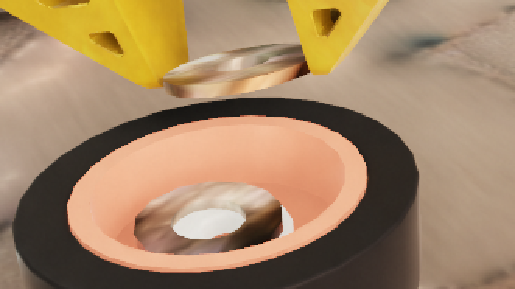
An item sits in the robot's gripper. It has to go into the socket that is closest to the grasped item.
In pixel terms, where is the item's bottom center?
(243, 75)
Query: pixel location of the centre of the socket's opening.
(219, 183)
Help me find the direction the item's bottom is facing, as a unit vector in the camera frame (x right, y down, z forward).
[0.17, 0.94, 0.29]
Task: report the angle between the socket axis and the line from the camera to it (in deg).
60°
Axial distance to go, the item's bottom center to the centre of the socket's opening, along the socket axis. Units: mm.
10 mm
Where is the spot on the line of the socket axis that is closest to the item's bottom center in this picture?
(212, 133)
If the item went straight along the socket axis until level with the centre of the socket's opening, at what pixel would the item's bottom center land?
(248, 122)
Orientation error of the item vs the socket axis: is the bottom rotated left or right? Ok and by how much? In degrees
Right, 5°
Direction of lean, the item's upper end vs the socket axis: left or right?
Left
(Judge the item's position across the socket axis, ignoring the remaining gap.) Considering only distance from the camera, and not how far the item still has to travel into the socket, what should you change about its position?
Move it closer to the camera
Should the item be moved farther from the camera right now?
No
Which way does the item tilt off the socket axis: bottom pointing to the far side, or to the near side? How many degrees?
Near side, 13°
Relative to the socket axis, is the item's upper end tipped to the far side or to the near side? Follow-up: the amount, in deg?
Far side, 13°
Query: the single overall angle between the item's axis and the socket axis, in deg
14°
